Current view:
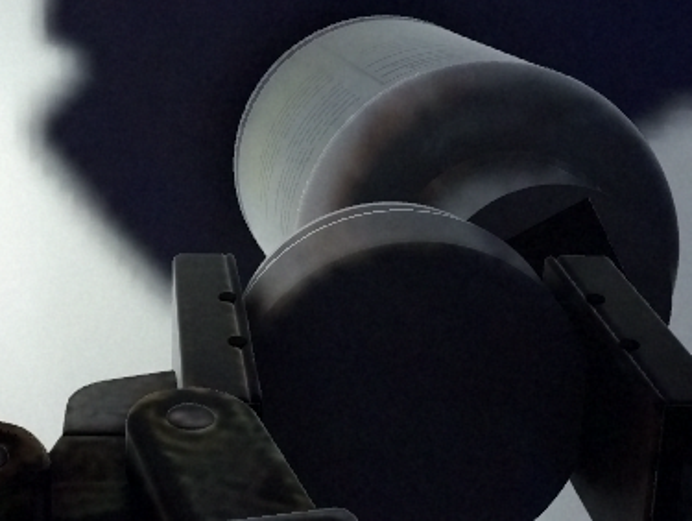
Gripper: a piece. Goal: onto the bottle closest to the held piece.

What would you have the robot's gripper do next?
Swing the piece's tail end 3° right and 6° up in the image, pivoting on its leading end. Shift the piece 23.8 mm right and 1.4 mm up in the image. Then guide it straight on.
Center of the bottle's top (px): (549, 306)
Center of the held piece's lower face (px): (383, 345)
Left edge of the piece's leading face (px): (232, 343)
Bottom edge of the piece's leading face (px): (376, 480)
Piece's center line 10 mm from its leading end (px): (399, 383)
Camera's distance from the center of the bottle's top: 18.8 cm
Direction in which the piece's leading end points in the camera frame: [0.02, -0.25, 0.97]
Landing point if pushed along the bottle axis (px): (364, 319)
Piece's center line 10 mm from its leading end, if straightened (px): (405, 374)
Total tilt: 7°
